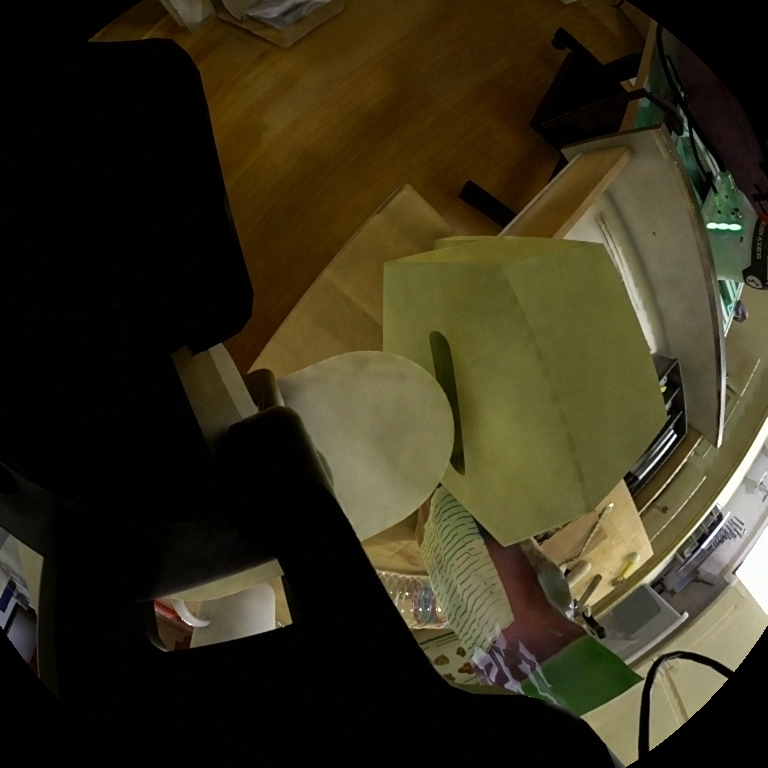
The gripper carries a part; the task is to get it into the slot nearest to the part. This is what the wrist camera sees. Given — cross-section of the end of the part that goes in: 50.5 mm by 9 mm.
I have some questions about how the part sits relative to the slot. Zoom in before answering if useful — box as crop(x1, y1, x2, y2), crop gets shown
crop(320, 220, 620, 520)
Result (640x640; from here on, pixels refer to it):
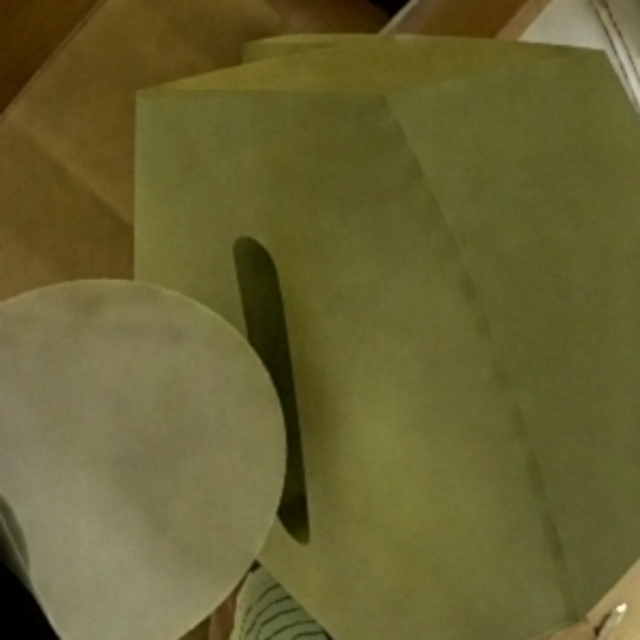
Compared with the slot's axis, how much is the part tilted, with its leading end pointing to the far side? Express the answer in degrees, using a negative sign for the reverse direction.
1
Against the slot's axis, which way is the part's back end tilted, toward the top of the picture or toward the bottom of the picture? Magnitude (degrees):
1 deg down
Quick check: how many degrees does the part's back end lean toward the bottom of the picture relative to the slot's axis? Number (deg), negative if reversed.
1
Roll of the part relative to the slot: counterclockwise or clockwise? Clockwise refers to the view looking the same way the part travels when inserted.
counterclockwise
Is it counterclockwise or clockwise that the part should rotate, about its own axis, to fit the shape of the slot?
clockwise
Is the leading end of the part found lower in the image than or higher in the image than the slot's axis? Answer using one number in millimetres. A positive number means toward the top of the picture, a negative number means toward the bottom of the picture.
0
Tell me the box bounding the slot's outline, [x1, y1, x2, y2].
[233, 236, 309, 544]
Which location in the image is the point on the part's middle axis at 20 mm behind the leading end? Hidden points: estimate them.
[134, 482]
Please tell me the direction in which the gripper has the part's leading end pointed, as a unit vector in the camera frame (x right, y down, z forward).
[0.88, -0.39, 0.29]
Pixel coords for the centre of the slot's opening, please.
[277, 410]
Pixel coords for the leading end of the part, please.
[276, 410]
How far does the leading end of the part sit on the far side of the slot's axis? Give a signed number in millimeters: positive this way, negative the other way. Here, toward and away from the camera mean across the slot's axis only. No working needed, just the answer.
-11
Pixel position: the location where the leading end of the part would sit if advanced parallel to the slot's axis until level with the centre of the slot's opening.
[309, 393]
